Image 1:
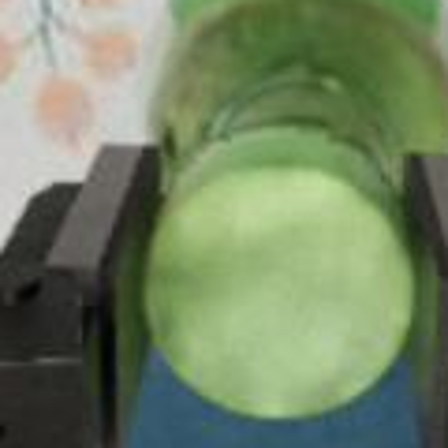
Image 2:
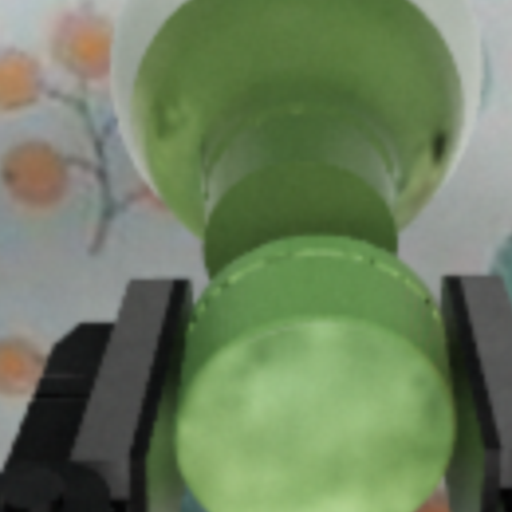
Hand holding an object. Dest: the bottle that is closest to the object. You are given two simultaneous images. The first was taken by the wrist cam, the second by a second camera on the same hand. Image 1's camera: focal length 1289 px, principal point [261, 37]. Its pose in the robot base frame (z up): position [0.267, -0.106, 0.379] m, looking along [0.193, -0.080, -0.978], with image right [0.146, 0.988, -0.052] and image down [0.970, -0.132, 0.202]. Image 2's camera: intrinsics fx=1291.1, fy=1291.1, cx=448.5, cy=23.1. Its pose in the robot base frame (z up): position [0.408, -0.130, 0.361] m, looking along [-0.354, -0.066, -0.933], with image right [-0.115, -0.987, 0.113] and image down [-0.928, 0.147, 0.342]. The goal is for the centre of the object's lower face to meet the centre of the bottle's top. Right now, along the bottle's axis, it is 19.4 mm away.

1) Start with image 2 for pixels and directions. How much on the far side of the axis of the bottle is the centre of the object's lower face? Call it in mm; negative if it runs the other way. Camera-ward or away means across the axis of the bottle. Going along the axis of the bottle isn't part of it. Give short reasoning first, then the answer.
Image 2: leading end at [316, 348], bottle at [301, 248]
Image 1: leading end at [281, 240], bottle at [298, 206]
Let g be the gap along the axis, d the offset away from image 2's camera, and s the offset to the right in image 2
s ≈ 1.6 mm
In image 2 it looks 11.6 mm out along the axis: 0.5 g + 0.87 d - 0.01 s = 11.6
In image 1 it looks 4.3 mm out along the axis: 0.33 g - 0.94 d + 0.07 s = 4.3
Solving: g = 19.2 mm, d = 2.3 mm
Answer: 2.3
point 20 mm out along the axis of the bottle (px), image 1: [294, 261]
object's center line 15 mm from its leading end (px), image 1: [278, 289]
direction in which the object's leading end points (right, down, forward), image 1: [0.04, -0.20, 0.98]
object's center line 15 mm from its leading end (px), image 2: [316, 430]
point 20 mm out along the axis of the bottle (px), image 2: [302, 335]
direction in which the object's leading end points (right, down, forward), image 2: [-0.10, -0.34, 0.93]
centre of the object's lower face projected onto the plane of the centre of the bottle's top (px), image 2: [313, 263]
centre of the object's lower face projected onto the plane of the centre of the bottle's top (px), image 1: [286, 189]
